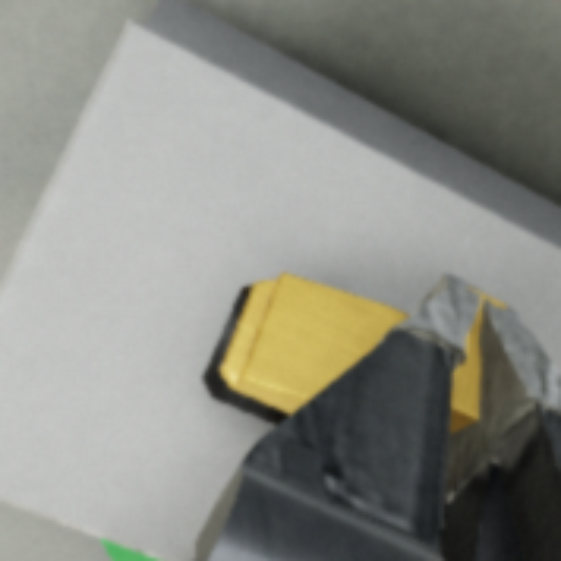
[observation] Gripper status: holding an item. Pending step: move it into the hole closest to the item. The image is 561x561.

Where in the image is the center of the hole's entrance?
(323, 378)
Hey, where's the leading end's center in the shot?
(339, 374)
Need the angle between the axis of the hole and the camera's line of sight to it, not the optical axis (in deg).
17
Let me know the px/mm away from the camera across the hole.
6.4
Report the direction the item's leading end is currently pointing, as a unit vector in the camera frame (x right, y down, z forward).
[-0.39, 0.35, 0.85]
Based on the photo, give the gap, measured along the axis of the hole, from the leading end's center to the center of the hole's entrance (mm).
8.1
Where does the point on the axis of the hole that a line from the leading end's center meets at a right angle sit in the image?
(339, 375)
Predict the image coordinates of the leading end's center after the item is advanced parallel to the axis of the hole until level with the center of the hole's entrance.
(323, 377)
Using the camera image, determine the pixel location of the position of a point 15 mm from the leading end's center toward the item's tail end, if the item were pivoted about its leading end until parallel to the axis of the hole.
(373, 369)
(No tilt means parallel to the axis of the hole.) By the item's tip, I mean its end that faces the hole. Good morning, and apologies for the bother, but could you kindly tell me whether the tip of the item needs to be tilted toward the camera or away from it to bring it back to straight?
Away
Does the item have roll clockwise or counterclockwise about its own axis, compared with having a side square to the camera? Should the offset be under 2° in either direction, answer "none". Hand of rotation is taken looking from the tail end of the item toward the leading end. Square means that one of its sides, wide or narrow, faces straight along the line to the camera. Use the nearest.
Counterclockwise
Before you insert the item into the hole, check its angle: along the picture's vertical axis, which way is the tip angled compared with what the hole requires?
Down
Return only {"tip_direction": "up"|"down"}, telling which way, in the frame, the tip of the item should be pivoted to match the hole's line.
{"tip_direction": "up"}
